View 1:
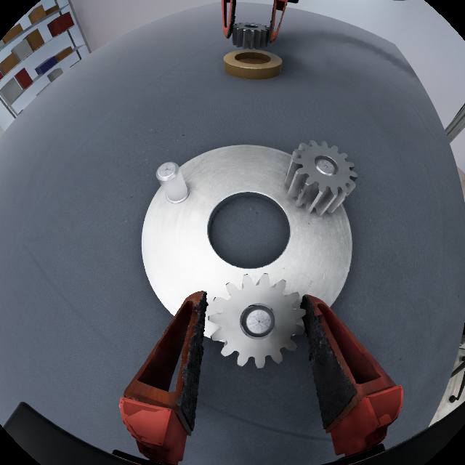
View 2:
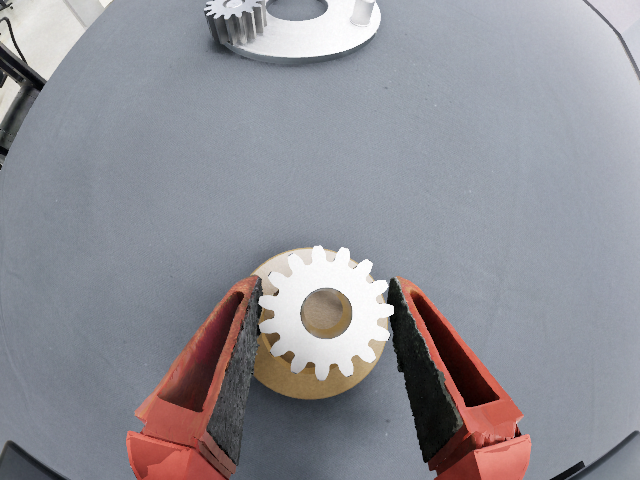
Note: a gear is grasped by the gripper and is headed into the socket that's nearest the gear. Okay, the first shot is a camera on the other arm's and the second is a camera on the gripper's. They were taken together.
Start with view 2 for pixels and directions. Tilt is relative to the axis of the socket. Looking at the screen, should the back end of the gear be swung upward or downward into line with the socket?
downward
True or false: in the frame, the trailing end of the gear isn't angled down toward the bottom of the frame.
True
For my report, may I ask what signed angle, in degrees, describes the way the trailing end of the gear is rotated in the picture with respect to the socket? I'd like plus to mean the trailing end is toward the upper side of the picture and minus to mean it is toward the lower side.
+3°
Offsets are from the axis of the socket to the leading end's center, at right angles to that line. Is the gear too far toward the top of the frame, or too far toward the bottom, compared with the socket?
Too far toward the top
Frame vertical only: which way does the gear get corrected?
Toward the bottom
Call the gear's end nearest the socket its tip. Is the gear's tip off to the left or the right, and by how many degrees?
The right, 3°
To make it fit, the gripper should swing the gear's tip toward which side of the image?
Left
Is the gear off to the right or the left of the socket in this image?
The right
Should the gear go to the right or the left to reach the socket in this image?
The left
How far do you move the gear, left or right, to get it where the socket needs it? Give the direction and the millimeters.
4 mm left
